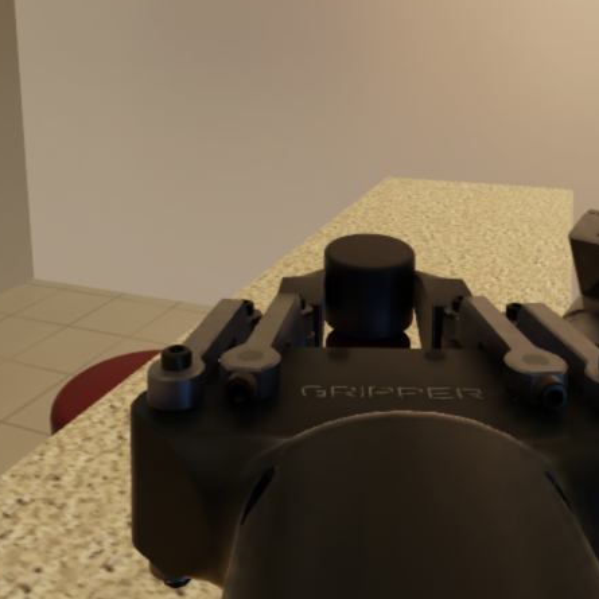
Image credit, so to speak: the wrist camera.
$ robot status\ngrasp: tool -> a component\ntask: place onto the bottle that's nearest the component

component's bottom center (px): (368, 314)
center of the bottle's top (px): (367, 339)
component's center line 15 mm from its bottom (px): (368, 274)
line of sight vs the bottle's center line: 64°
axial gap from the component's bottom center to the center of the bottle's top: 3.0 mm
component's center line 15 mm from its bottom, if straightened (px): (367, 272)
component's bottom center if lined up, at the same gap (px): (367, 330)
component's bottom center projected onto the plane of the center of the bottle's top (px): (368, 323)
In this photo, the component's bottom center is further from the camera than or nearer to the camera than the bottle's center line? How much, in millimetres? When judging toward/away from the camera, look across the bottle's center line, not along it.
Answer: 12.1 mm further
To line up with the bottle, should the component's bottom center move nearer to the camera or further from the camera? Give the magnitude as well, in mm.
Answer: 12.1 mm nearer
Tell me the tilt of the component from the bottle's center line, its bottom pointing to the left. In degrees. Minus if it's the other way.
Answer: +1
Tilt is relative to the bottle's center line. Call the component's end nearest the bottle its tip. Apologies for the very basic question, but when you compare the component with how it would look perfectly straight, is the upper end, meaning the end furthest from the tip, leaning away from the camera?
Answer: No
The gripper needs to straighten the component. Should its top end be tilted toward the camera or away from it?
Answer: away
